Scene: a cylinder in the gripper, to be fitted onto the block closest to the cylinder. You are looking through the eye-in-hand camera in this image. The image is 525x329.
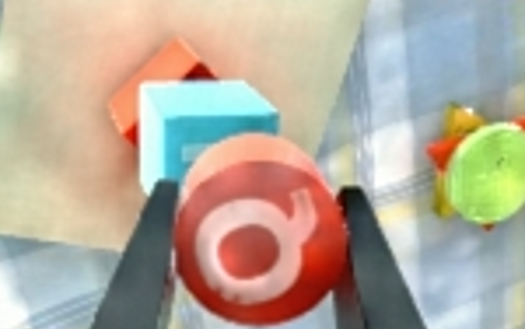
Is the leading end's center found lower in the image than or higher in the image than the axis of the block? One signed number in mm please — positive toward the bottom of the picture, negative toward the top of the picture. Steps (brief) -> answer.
Leading end at [253, 205], block at [221, 172]
Gap along the axis ≈ 26.9 mm
Pushed straight on, it lands at [220, 160]
Its miss has a component of 11.8 px toward the top of the picture
Scale that way ≈ 3.84 px/mm
Offset = 11.8 / 3.84 = 3.1 mm
So: -3.1
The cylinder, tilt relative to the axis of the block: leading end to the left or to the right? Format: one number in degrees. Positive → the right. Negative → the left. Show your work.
Leading end at [253, 205]
20 mm back along its center line: [258, 233]
If it were straight, that would be at [285, 248]
The difference has a component of 25.9 px to the left
At about 5.18 px/mm, that's 25.9 / 5.18 = 5.0 mm
Its tail end leans asin(5.0 / 20) = 14° that way, so its leading end points to the right
So: 14
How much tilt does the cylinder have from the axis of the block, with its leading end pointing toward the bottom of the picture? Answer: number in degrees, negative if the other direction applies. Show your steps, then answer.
Leading end at [253, 205]
20 mm back along its center line: [258, 233]
If it were straight, that would be at [285, 248]
The difference has a component of 16.7 px toward the top of the picture
At about 4.79 px/mm, that's 16.7 / 4.79 = 3.5 mm
Its tail end leans asin(3.5 / 20) = 10° that way, so its leading end points toward the bottom of the picture
So: 10
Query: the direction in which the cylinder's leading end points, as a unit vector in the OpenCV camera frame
[-0.07, -0.26, 0.96]
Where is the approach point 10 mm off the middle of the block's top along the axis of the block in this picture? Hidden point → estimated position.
[232, 188]
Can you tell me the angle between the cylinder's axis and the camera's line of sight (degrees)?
15
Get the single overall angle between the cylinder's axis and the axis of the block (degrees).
18
